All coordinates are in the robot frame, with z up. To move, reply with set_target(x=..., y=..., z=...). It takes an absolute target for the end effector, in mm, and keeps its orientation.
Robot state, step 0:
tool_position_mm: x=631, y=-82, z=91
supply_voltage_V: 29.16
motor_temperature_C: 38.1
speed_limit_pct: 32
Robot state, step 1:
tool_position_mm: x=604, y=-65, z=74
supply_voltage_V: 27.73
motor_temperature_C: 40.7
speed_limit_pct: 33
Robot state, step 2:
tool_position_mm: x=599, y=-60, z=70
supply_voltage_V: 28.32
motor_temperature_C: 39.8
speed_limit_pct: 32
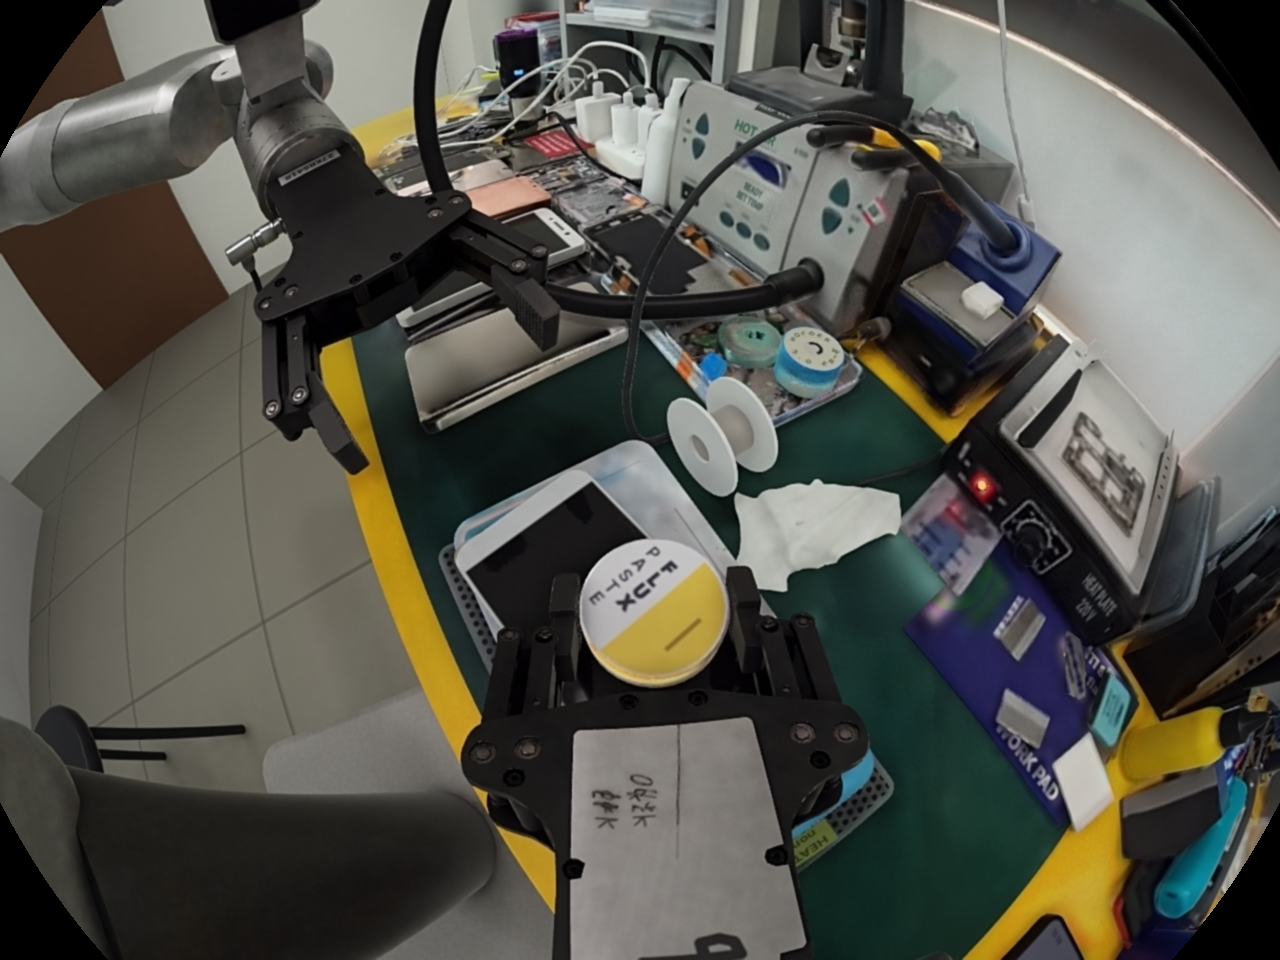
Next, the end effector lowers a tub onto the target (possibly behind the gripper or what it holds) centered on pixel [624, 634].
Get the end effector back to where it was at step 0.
set_target(x=631, y=-82, z=91)
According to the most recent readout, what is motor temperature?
39.8 C
